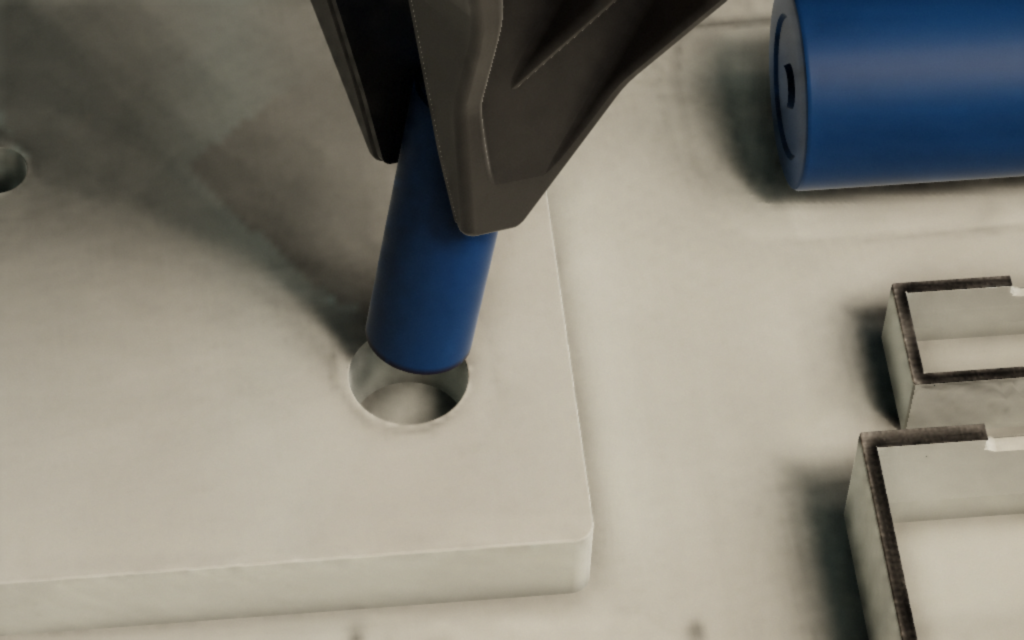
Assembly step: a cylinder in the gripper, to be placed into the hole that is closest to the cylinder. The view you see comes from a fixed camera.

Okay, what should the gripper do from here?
Tilt the cylinder's top 9° left and 8° to the near side, pivoting on its leading end. Shift the cylinder 1 mm left and 3 mm to the near side. Then guide it straight in.
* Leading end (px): x=418, y=337
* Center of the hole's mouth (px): x=408, y=374
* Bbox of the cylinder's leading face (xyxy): [365, 299, 471, 377]
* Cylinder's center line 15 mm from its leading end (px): x=434, y=264
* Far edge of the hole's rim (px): x=408, y=327
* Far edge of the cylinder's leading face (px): x=417, y=299
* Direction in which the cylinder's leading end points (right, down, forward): [-0.17, 0.70, 0.70]
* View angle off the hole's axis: 36°
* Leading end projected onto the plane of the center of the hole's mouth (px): x=418, y=359
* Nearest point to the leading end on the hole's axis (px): x=408, y=353
